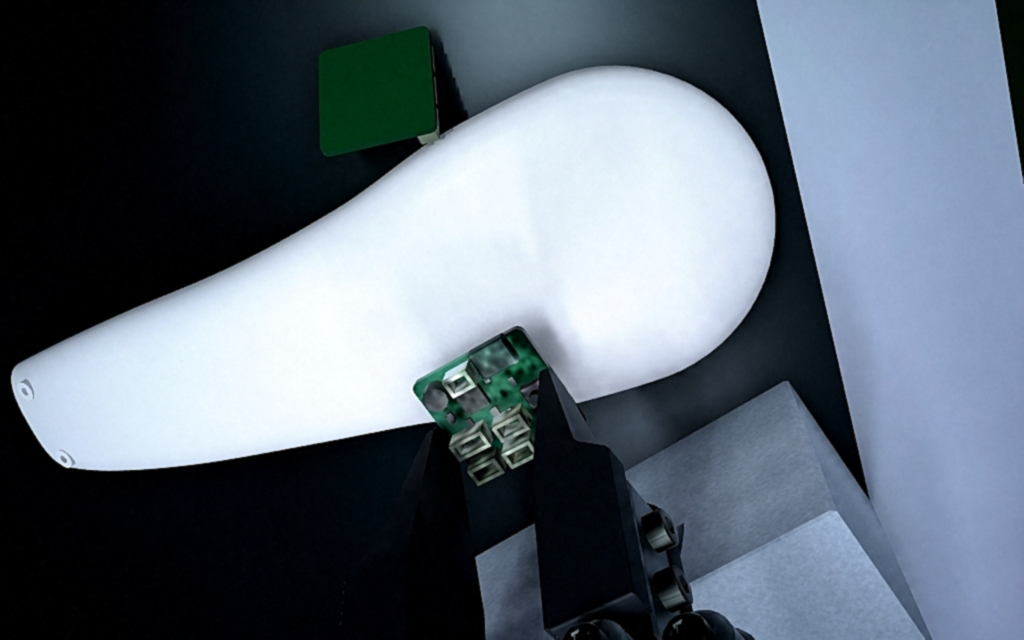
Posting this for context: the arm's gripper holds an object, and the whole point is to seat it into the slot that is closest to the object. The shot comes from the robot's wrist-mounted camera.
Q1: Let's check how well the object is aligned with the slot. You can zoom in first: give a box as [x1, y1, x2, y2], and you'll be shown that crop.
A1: [380, 230, 770, 620]
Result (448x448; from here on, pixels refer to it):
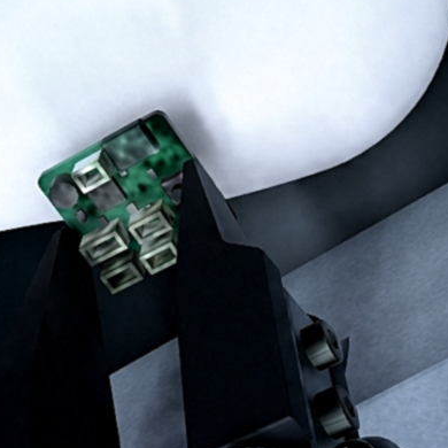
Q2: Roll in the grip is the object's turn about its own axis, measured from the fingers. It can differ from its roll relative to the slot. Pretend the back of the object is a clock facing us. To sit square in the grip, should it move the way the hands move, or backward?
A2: It should move backward, 1.6°.
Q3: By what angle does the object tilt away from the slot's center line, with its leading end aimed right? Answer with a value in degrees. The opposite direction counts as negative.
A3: -1.5
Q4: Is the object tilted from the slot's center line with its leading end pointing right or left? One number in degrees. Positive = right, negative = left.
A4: -1.5
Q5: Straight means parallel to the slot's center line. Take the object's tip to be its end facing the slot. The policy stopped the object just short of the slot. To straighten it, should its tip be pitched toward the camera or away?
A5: Its tip should be pitched toward the camera.
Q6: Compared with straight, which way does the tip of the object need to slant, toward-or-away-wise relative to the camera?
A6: Toward the camera
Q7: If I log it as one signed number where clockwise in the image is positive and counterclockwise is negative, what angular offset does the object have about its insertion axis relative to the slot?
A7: 2.4°
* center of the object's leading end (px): (174,260)
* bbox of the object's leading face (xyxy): [114, 222, 239, 298]
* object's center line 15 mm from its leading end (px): (123,189)
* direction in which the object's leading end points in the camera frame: [0.55, 0.79, 0.29]
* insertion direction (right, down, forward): [0.58, 0.78, 0.22]
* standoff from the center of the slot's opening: 28.9 mm
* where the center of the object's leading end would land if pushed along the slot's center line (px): (275,392)
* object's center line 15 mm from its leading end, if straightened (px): (119,189)
